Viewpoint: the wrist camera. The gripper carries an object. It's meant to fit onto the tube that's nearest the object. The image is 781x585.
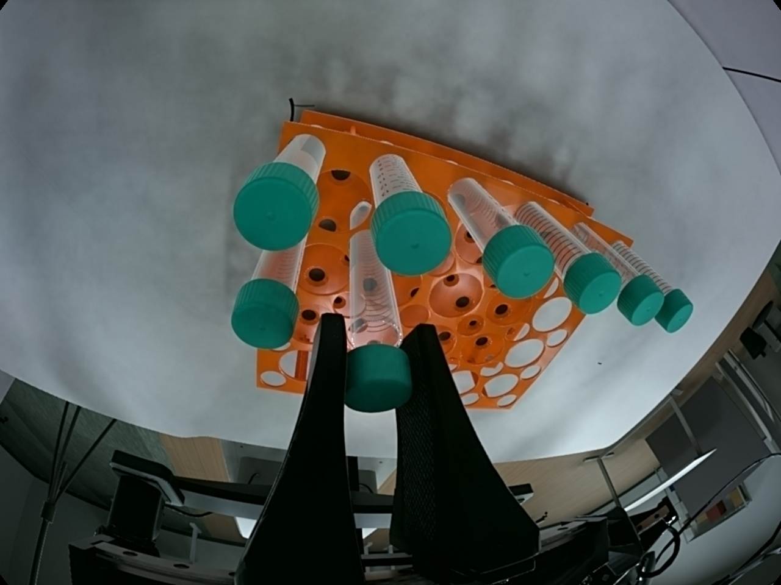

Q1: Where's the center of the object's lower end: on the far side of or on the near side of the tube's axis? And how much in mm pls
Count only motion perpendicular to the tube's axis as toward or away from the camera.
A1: 1.7 mm to the far side
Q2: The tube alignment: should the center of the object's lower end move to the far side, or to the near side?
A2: Near side
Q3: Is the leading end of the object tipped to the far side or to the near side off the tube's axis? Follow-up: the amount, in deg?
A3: 6° to the near side
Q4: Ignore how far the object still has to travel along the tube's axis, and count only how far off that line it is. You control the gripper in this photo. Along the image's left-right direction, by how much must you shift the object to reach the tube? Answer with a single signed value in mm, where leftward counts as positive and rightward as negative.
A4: -1.8 mm
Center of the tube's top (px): (376, 339)
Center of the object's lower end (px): (373, 365)
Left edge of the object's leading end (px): (337, 369)
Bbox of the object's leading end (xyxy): [337, 343, 408, 384]
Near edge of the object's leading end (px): (371, 343)
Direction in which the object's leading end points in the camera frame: [-0.13, -0.67, 0.73]
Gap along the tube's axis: 9.1 mm
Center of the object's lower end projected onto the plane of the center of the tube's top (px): (371, 343)
